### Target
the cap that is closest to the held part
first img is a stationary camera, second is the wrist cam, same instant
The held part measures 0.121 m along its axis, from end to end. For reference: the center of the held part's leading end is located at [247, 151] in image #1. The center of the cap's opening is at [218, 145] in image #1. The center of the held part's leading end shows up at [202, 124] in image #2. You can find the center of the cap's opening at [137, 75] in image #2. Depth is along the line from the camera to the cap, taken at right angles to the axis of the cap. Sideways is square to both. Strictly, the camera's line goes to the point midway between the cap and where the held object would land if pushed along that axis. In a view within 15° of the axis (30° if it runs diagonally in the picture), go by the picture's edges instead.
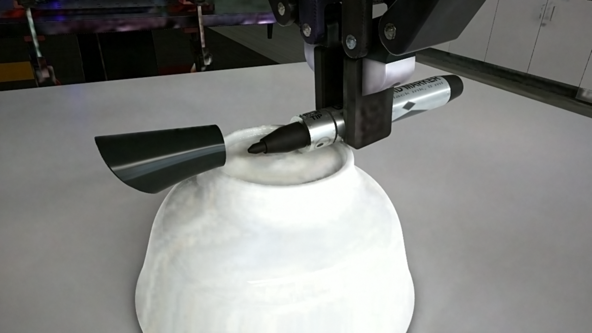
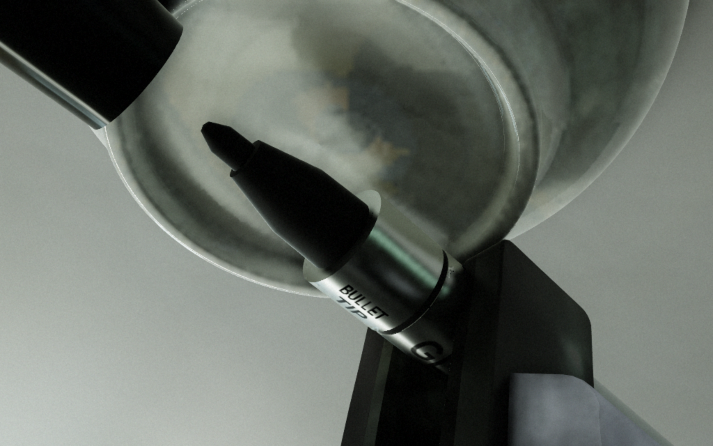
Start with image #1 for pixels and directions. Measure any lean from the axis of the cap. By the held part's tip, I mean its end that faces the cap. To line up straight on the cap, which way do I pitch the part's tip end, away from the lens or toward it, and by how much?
Away from the lens, 3°

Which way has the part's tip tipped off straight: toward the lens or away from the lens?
Toward the lens, by 3°.

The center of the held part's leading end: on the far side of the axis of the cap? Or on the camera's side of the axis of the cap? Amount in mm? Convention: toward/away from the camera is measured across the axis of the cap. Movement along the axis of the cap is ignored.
0.5 mm to the camera's side

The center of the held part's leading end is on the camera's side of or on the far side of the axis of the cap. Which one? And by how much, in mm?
0.5 mm to the camera's side

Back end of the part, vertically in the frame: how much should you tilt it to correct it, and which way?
6°, down
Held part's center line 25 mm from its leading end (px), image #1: [302, 134]
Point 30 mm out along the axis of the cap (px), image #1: [290, 132]
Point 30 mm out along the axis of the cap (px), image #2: [318, 225]
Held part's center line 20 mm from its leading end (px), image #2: [320, 218]
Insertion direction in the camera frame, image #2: [-0.66, -0.57, -0.49]
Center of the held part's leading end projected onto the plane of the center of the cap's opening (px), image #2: [134, 68]
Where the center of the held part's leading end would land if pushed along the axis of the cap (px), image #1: [221, 156]

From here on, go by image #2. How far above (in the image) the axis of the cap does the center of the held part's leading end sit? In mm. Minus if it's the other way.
0.5
